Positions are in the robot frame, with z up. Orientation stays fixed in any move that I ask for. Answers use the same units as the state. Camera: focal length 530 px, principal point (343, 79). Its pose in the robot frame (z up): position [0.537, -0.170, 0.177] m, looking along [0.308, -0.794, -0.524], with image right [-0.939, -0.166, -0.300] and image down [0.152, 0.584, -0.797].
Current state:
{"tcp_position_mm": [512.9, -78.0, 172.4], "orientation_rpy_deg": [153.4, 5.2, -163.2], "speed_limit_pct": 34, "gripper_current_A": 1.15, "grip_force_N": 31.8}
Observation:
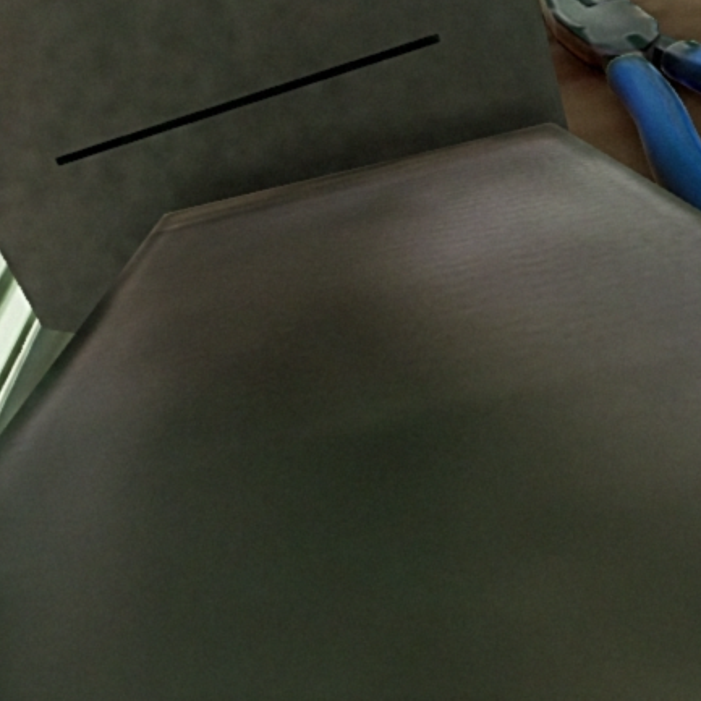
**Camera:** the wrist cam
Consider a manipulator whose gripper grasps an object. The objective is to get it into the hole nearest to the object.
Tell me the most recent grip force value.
31.8 N

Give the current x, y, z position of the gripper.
[512.9, -78.0, 172.4]

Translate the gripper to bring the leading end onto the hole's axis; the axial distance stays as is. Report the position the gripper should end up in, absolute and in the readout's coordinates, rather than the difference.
[531.3, -78.7, 192.4]
